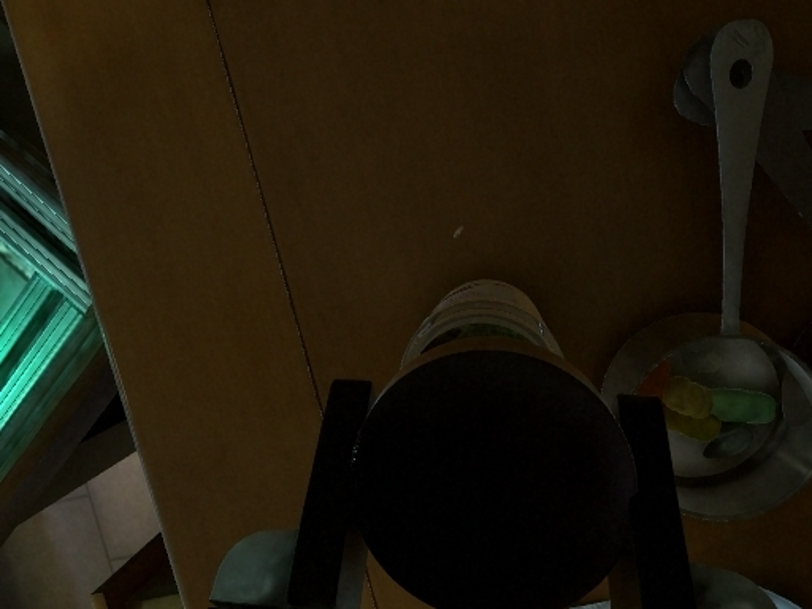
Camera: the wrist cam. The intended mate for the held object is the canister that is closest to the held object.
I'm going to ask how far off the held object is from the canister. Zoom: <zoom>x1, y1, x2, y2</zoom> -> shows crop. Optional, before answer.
<zoom>290, 129, 770, 609</zoom>
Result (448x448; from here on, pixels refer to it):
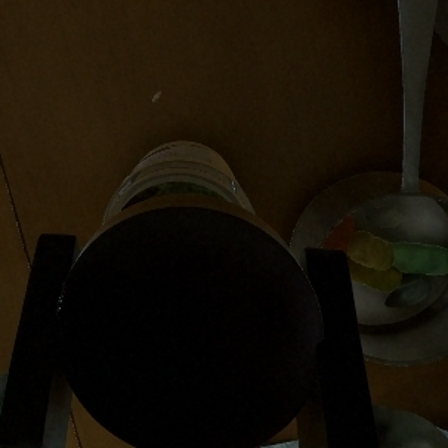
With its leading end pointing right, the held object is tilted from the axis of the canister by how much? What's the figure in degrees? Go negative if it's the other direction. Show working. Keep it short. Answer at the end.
Leading end at (185, 310)
10 mm back along its center line: (185, 333)
If it were straight, that would be at (185, 332)
The difference has a component of 0.2 px right
At about 6.05 px/mm, that's 0.2 / 6.05 = 0.0 mm
Its tail end leans asin(0.0 / 10) = 0° that way
Answer: 0
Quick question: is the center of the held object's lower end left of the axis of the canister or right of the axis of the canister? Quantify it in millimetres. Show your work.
Leading end at (185, 310), canister at (177, 250)
Gap along the axis ≈ 33.6 mm
Pushed straight on, it lands at (186, 259)
Its miss has a component of 9.1 px right
Scale that way ≈ 4.13 px/mm
Offset = 9.1 / 4.13 = 2.2 mm
Answer: 2.2 mm right
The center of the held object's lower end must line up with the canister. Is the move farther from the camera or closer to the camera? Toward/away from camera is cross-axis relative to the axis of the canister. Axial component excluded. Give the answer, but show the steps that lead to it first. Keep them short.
Leading end at (185, 310), canister at (177, 250)
Gap along the axis ≈ 33.6 mm
Pushed straight on, it lands at (186, 259)
Its miss has a component of 8.5 px farther from the camera
Scale that way ≈ 3.99 px/mm
Offset = 8.5 / 3.99 = 2.1 mm
Answer: closer
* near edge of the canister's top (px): (181, 172)
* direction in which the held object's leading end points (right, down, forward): [0.14, -0.13, 0.98]
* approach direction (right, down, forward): [0.14, -0.11, 0.98]
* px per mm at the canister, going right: 4.1
